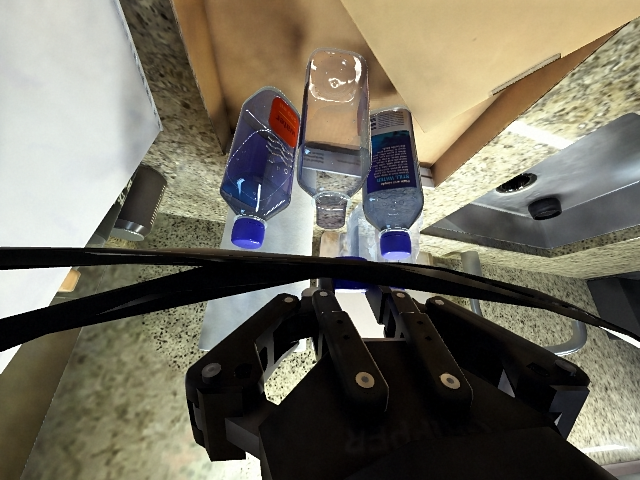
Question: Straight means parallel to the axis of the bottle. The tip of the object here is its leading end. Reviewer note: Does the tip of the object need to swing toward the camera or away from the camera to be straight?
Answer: The tip needs to swing 6° away from the camera.
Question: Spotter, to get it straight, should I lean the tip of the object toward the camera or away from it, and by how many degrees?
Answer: Away from the camera, 6°
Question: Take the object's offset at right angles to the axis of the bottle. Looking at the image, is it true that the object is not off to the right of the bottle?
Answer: No
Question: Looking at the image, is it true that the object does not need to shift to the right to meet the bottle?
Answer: Yes
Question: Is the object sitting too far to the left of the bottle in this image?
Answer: No
